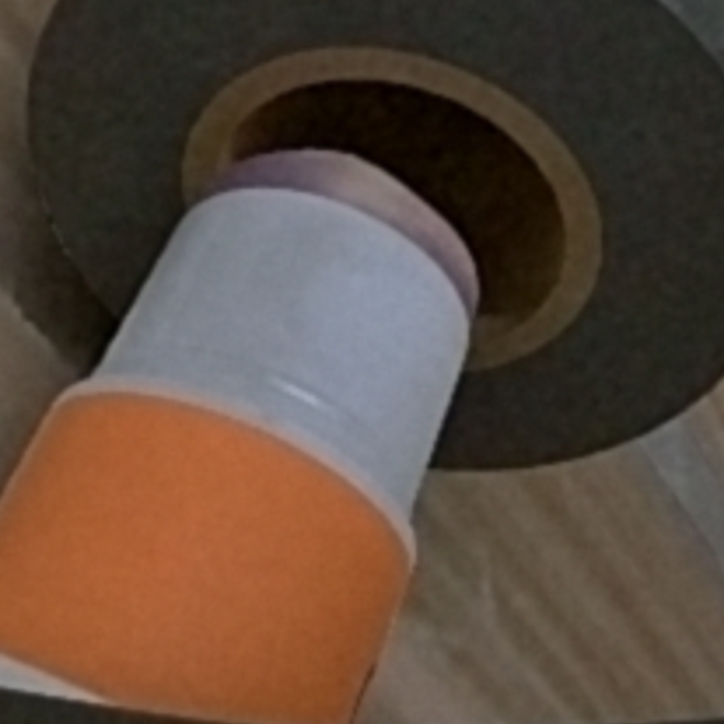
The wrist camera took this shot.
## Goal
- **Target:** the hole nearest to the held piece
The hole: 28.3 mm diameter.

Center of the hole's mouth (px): [386, 226]
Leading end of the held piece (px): [342, 243]
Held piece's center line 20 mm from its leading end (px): [249, 448]
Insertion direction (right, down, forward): [0.31, -0.63, 0.71]
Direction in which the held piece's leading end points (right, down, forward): [0.37, -0.70, 0.61]
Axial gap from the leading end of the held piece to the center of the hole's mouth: 1.0 mm
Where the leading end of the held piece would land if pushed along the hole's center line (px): [345, 235]
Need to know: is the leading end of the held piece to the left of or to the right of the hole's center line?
Left
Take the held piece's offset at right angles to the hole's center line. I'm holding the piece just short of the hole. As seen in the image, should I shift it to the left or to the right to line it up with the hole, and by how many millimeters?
To the right, 2.8 mm
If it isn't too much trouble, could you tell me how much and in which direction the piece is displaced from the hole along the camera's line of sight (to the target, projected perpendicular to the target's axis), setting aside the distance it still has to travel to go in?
2.5 mm away from the camera
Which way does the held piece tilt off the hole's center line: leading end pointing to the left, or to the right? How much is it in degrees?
2.8 degrees right
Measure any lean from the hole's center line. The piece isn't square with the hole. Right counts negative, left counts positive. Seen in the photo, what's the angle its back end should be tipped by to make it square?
-2.8°
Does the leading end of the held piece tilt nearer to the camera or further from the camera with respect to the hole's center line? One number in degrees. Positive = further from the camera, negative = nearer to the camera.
-7.2
